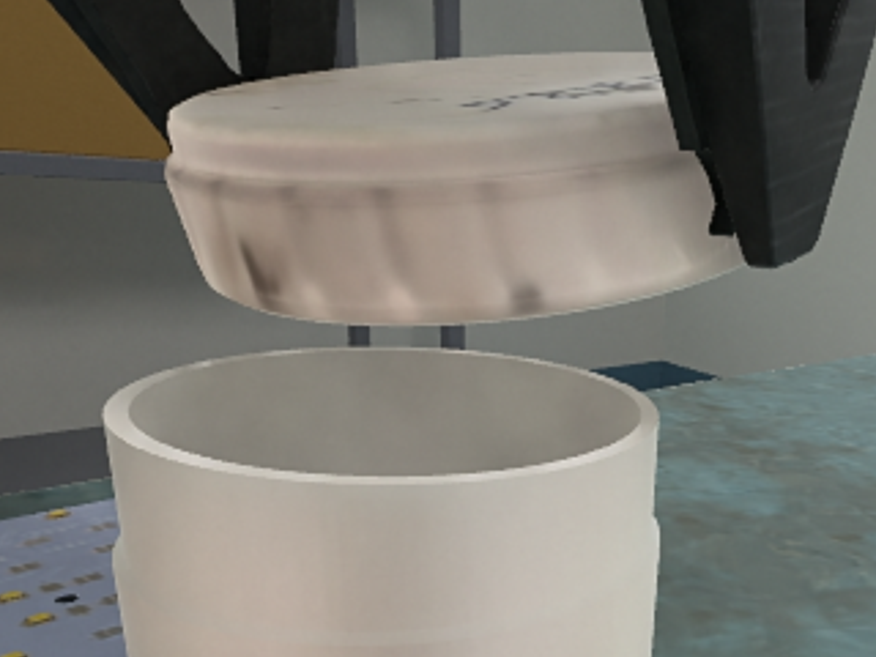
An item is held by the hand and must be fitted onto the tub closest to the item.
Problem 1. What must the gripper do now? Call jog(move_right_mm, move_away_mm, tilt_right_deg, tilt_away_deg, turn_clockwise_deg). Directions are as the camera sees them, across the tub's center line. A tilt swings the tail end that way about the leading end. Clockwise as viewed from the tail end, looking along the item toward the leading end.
jog(-11.5, -9.2, 10, 8, 0)
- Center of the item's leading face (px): [516, 232]
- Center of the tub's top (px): [408, 399]
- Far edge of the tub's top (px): [418, 347]
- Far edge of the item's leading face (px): [499, 179]
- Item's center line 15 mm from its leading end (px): [491, 87]
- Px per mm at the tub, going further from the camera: 2.5
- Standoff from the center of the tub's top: 17 mm
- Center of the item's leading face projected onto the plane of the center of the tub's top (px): [515, 382]
